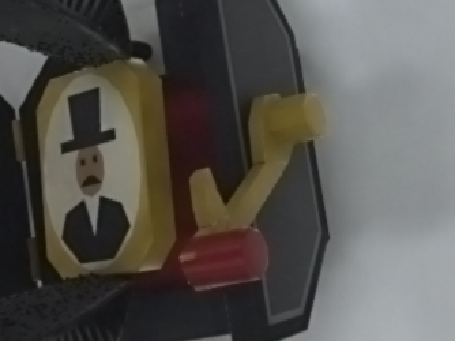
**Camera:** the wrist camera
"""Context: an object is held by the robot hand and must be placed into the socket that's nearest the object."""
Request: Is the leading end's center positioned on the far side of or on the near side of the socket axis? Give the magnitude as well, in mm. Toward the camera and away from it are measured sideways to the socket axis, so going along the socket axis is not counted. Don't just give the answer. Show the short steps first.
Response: Leading end at (115, 171), socket at (152, 187)
Gap along the axis ≈ 10.6 mm
Pushed straight in, it lands at (144, 171)
Its miss has a component of 8.6 px to the far side
Scale that way ≈ 3.43 px/mm
Offset = 8.6 / 3.43 = 2.5 mm
Final answer: far side, 2.5 mm

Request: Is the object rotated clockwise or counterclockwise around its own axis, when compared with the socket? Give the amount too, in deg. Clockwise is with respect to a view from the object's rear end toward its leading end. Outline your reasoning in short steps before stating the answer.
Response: Across its leading end, its midline runs from (107, 71) to (124, 273)
Matched to the socket, that would run from (104, 72) to (127, 273)
So it's rolled about 2° clockwise
Final answer: clockwise, 2 deg

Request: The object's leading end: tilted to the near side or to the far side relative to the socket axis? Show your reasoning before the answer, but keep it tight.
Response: If it were straight, the object would be seen about 39° from end-on
It's seen about 53° from end-on
Its rear end leans 53 - 39 = 14° to the far side, so its leading end points to the near side
Final answer: near side

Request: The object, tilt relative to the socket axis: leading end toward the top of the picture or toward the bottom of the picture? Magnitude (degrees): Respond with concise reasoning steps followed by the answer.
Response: Leading end at (115, 171)
10 mm back along its center line: (78, 171)
If it were straight, that would be at (86, 170)
The difference has a component of 0.3 px toward the bottom of the picture
At about 4.47 px/mm, that's 0.3 / 4.47 = 0.1 mm
Its rear end leans asin(0.1 / 10) = 1° that way, so its leading end points toward the top of the picture
Final answer: up, 1 deg

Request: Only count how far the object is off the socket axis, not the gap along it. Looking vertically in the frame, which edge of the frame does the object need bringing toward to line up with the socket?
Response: The bottom edge

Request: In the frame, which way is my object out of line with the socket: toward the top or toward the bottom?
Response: top

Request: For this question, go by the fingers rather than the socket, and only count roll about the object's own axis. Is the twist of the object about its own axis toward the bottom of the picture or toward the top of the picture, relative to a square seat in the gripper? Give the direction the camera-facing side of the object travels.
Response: up
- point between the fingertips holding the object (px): (120, 170)
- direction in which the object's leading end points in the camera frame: [0.54, 0.03, 0.84]
